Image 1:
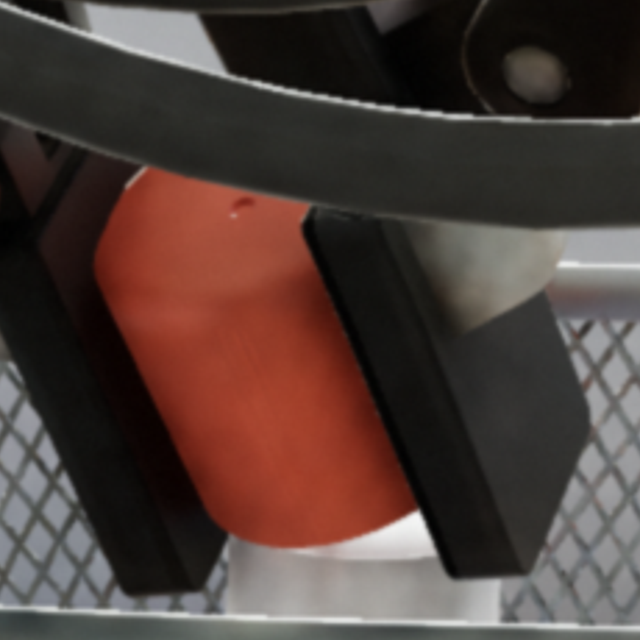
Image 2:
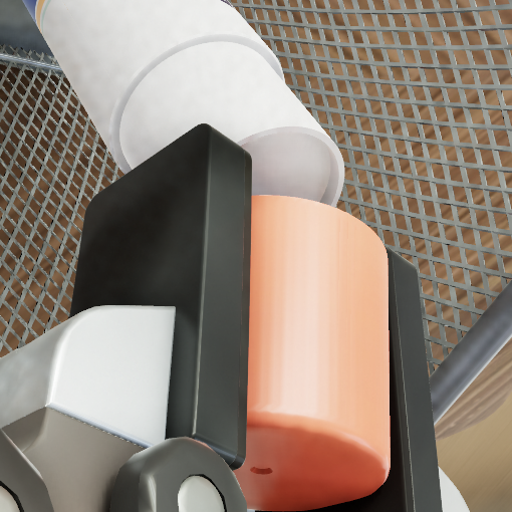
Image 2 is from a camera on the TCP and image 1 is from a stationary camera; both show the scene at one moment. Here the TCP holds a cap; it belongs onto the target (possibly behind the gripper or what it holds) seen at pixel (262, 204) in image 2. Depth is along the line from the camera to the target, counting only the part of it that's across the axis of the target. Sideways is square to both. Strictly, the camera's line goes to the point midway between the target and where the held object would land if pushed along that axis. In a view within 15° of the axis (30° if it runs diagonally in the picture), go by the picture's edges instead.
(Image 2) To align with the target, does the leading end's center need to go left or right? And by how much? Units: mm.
2.8 mm right
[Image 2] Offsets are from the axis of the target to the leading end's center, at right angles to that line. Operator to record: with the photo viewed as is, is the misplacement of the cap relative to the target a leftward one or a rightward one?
Leftward
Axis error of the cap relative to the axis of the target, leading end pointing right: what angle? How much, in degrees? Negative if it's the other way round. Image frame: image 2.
31
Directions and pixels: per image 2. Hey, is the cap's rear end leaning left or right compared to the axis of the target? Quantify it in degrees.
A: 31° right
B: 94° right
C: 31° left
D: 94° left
C
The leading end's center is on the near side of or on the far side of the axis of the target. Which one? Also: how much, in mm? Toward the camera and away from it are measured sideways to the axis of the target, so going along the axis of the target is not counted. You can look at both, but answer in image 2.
0.5 mm to the far side
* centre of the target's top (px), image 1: (365, 517)
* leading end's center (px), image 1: (349, 439)
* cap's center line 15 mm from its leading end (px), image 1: (287, 305)
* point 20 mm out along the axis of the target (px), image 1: (370, 288)
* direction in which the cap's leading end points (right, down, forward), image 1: [0.32, 0.74, 0.58]
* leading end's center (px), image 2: (272, 260)
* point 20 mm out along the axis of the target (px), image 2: (342, 317)
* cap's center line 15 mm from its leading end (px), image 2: (266, 375)
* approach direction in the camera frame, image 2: [-0.40, -0.63, 0.67]
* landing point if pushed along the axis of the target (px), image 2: (245, 219)
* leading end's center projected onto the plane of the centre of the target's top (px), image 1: (347, 525)
